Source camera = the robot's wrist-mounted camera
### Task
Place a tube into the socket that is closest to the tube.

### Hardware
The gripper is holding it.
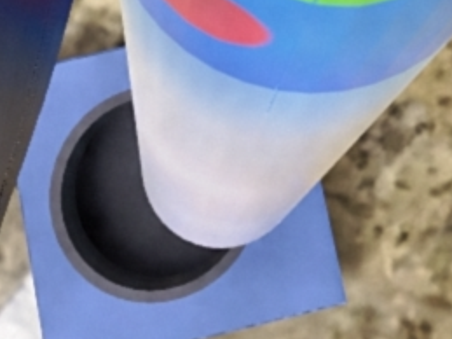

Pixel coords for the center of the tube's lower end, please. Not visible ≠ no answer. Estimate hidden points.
[222, 163]
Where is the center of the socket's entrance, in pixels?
[155, 191]
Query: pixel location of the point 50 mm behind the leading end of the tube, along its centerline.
[230, 126]
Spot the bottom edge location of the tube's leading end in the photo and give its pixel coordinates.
[221, 248]
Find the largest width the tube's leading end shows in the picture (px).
166 px
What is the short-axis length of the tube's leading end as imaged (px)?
159 px
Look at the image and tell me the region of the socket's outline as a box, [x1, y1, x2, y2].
[60, 96, 248, 290]
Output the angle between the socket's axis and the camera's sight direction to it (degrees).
4.9 degrees
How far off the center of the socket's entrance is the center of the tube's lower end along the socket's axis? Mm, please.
Can't tell exactly when looking along the axis: roughly 0 to 17 mm. A look from the side would help.
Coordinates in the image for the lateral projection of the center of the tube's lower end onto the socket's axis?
[153, 193]
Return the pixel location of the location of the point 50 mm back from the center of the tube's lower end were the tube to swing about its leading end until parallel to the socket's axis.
[219, 173]
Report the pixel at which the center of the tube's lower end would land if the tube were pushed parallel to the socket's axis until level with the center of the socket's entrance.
[223, 162]
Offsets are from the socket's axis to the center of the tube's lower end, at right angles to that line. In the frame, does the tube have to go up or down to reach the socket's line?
It has to go down in the frame.
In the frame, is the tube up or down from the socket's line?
It's up from the line in the frame.
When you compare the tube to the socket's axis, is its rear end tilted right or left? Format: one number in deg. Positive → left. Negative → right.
-2.2
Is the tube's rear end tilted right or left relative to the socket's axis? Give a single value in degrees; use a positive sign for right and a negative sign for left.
+2.2
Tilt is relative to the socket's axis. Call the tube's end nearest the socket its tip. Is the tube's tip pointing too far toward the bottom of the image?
Yes
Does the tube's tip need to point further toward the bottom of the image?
No
